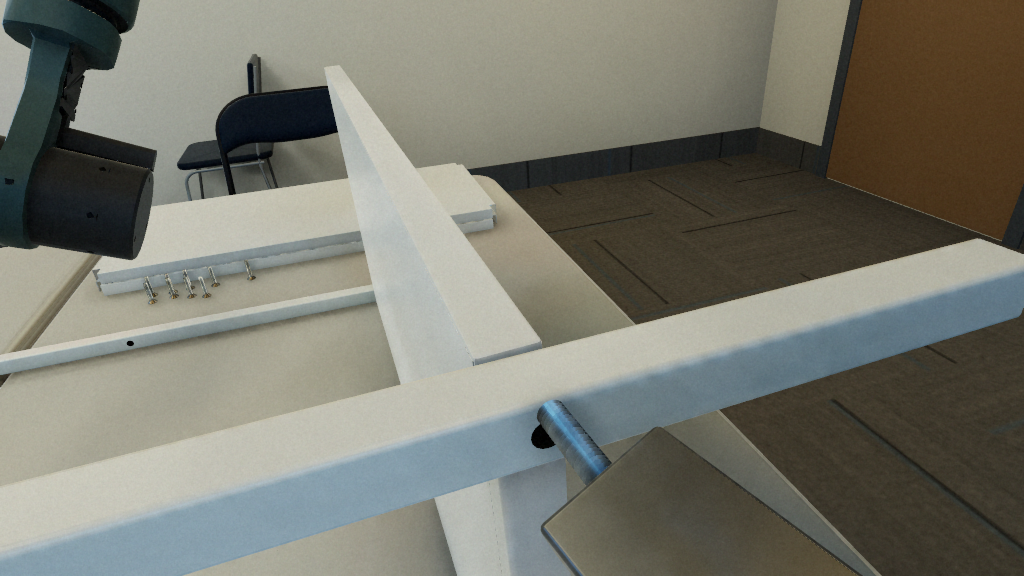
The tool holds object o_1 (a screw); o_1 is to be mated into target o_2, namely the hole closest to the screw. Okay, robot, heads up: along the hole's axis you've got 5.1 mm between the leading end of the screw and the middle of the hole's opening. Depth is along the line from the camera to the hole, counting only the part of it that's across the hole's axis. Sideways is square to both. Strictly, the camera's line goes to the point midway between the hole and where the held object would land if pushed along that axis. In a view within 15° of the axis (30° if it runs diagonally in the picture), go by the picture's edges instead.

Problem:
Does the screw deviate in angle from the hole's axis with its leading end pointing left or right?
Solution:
Left

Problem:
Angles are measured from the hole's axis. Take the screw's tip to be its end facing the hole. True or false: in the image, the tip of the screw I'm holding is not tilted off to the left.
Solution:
False

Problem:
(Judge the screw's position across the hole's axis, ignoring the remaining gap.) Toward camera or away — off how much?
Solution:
10.1 mm toward the camera.
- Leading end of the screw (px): [548, 410]
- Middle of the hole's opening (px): [548, 434]
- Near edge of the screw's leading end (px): [543, 400]
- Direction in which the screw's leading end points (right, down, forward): [-0.40, -0.40, 0.82]
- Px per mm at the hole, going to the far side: 4.0
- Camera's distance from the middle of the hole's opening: 10.4 cm
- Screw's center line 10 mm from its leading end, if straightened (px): [575, 452]
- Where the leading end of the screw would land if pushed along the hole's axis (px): [536, 391]
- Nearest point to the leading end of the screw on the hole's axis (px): [559, 454]
